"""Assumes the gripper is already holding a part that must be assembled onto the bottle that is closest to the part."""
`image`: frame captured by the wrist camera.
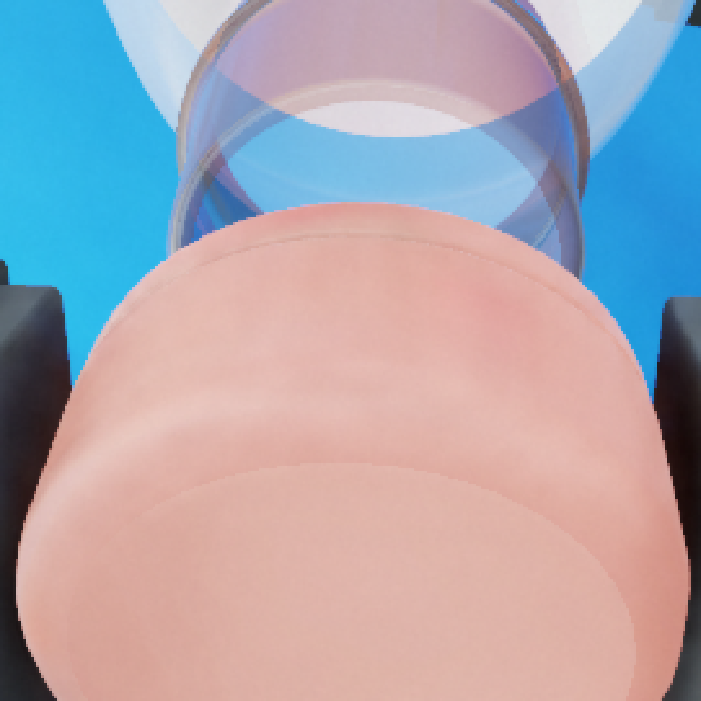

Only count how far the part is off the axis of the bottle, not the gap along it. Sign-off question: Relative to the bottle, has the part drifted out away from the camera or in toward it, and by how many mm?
Out away from the camera, 1.8 mm

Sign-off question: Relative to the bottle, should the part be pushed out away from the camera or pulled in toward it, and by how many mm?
In toward the camera, 1.8 mm

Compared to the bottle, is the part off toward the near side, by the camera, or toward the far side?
Toward the far side, 1.8 mm.
